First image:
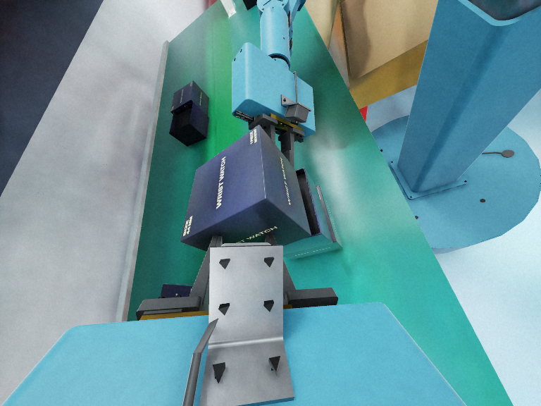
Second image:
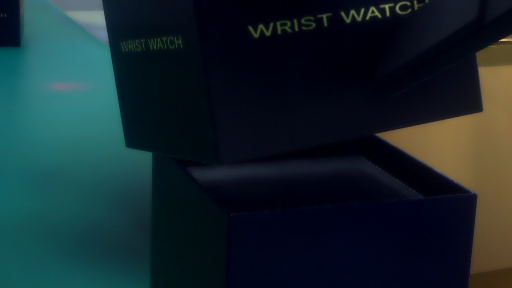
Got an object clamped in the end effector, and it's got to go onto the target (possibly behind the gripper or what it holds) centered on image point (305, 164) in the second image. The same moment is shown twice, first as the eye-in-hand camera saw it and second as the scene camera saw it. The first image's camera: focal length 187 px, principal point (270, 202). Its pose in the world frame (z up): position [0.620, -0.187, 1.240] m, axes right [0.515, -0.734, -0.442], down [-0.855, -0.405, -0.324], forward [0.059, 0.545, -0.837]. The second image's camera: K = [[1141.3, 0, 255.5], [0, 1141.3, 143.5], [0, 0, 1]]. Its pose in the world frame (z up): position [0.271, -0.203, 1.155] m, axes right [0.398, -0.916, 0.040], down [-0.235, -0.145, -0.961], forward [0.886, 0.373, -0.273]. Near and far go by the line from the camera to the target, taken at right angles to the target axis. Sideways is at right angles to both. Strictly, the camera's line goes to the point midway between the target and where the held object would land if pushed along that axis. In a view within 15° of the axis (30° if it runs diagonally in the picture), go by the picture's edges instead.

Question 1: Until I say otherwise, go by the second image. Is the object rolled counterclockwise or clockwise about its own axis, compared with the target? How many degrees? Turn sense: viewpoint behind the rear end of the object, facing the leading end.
counterclockwise, 4 degrees

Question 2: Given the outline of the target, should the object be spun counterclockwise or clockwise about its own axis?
clockwise

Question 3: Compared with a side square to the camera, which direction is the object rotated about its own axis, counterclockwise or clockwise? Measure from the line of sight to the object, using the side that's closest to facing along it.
counterclockwise

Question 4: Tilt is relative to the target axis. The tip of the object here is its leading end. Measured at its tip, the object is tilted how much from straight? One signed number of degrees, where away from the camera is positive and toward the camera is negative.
-8°

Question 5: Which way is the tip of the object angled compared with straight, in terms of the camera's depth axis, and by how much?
Toward the camera, 8°

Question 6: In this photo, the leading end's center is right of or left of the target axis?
left

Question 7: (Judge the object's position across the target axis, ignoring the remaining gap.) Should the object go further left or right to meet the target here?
right

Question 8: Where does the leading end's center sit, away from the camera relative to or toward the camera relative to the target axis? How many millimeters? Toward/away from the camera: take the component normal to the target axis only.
toward, 11.8 mm

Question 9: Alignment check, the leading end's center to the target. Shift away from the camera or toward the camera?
away

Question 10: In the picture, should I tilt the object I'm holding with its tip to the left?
Yes

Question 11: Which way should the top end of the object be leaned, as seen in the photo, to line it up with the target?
Right
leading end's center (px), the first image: (267, 213)
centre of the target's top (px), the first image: (278, 208)
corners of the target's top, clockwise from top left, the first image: (245, 189), (304, 166), (322, 234), (251, 251)
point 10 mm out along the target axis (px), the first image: (275, 206)
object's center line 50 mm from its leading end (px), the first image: (238, 192)
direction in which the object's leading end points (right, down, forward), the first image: [0.56, 0.46, 0.68]
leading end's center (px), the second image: (293, 131)
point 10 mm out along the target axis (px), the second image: (307, 137)
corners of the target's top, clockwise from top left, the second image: (150, 138), (364, 125), (480, 194), (228, 216)
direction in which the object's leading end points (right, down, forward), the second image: [0.15, 0.98, 0.12]
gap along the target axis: 15.3 mm
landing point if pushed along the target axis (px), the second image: (291, 173)
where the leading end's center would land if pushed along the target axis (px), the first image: (273, 217)

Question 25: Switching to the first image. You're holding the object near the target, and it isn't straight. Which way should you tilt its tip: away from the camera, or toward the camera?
away

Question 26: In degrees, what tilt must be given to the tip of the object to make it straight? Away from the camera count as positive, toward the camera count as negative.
+14°
